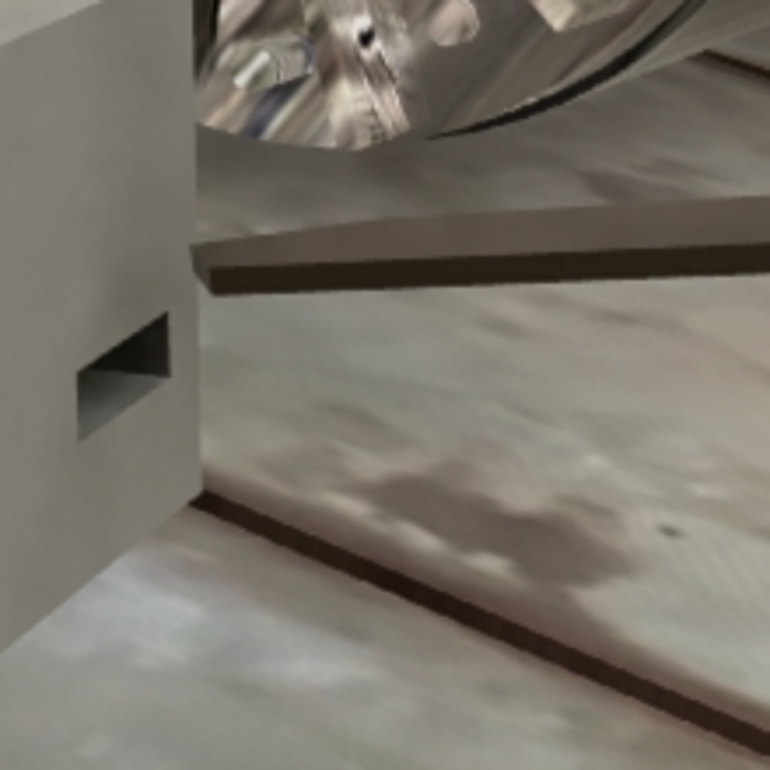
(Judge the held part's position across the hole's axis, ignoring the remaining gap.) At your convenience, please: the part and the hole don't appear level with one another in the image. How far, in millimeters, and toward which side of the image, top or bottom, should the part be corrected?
Toward the bottom, 6.6 mm
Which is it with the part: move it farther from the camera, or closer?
Move it farther from the camera, 3.0 mm.
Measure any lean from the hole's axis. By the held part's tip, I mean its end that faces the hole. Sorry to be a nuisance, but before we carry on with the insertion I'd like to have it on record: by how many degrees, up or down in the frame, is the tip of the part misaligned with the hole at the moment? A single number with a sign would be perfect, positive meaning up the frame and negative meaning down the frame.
-7°
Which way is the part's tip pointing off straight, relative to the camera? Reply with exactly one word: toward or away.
away
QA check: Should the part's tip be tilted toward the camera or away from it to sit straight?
The tip should be tilted 5° toward the camera.
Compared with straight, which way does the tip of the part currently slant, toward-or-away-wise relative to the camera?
Away from the camera
